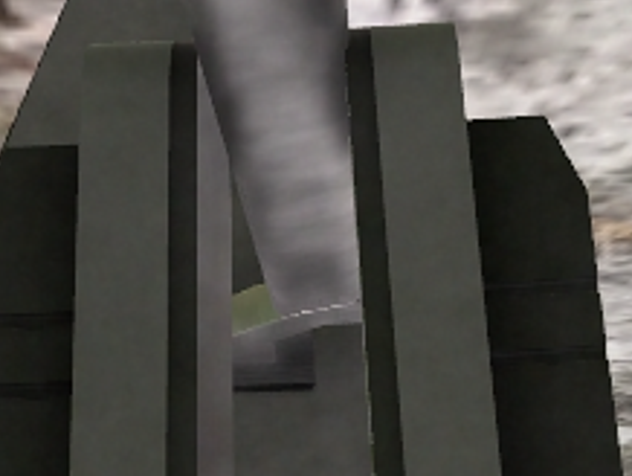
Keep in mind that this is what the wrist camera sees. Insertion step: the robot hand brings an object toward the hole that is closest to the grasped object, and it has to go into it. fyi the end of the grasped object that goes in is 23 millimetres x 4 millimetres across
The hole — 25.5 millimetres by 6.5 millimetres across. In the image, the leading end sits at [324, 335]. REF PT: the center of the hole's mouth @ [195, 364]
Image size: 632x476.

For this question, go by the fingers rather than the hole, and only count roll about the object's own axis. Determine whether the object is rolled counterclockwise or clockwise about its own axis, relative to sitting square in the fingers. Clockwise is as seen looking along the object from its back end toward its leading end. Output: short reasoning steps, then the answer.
Across its leading end, its midline runs from [256, 349] to [392, 322]
Square in the fingers, that would run from [255, 339] to [394, 331]
So it's rolled about 8° counterclockwise
=> Counterclockwise

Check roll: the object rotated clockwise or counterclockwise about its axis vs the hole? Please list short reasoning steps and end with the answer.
Across its leading end, its midline runs from [256, 349] to [392, 322]
Matched to the hole, that would run from [255, 337] to [394, 333]
So it's rolled about 9° counterclockwise
=> Counterclockwise

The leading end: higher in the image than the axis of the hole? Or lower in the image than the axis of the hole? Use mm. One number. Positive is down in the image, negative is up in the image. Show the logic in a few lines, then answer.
Leading end at [324, 335], hole at [195, 364]
Gap along the axis ≈ 2.1 mm
Pushed straight in, it lands at [325, 339]
Its miss has a component of 25.0 px up in the image
Scale that way ≈ 9.17 px/mm
Offset = 25.0 / 9.17 = 2.7 mm
=> -2.7

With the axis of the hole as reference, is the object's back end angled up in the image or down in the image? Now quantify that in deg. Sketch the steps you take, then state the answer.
Leading end at [324, 335]
50 mm back along its center line: [302, 207]
If it were straight, that would be at [312, 190]
The difference has a component of 17.0 px down in the image
At about 12.26 px/mm, that's 17.0 / 12.26 = 1.4 mm
Its back end leans asin(1.4 / 50) = 2° that way, so its leading end points up in the image
=> Down, 2 degrees

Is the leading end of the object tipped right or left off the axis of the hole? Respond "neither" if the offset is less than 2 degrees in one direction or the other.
neither

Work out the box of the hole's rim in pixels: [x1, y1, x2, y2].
[73, 330, 315, 398]

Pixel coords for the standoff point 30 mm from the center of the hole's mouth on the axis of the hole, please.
[163, 294]

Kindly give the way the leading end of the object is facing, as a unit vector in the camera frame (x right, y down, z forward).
[-0.02, 0.27, 0.96]

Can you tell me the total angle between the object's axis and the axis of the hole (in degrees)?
2 degrees
